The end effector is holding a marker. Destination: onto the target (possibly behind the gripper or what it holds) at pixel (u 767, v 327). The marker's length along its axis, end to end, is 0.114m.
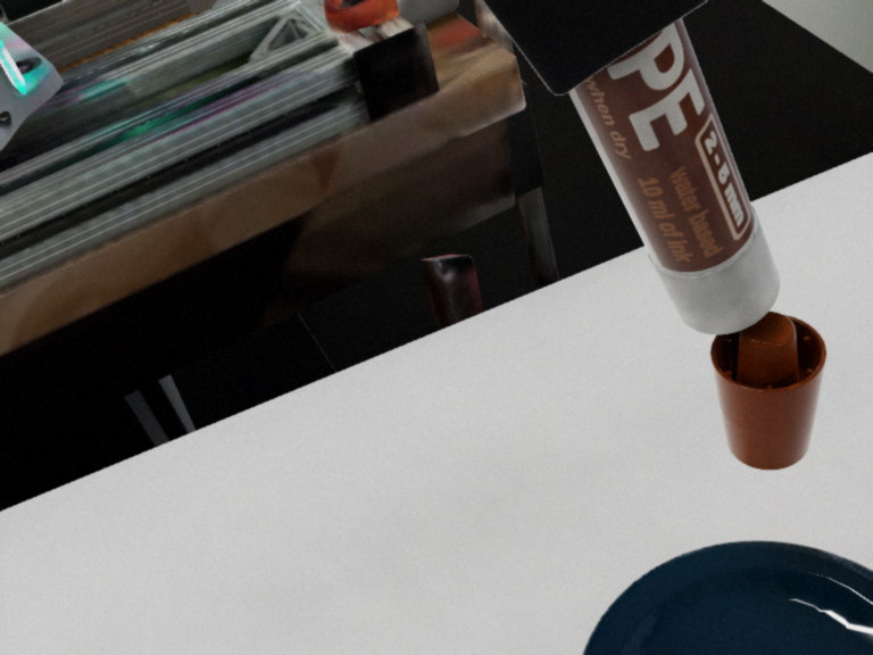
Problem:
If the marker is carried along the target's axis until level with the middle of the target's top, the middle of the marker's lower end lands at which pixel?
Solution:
[726, 302]
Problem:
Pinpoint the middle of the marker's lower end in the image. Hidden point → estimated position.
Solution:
[726, 292]
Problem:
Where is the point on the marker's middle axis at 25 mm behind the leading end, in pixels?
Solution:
[684, 195]
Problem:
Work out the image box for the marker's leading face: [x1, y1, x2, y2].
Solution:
[674, 250, 780, 335]
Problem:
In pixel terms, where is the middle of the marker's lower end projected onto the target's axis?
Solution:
[767, 316]
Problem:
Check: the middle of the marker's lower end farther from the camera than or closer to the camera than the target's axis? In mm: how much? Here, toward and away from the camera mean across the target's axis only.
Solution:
6.2 mm farther
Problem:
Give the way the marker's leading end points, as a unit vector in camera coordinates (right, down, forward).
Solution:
[0.44, 0.57, 0.70]
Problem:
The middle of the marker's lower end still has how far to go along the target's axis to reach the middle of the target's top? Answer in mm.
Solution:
2.4 mm
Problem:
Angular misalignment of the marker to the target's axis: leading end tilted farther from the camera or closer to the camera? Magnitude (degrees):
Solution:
10 degrees farther
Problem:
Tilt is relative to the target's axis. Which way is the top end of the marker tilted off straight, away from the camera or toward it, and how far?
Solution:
Toward the camera, 10 degrees
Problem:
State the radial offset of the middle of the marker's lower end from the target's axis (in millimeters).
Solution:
9.0
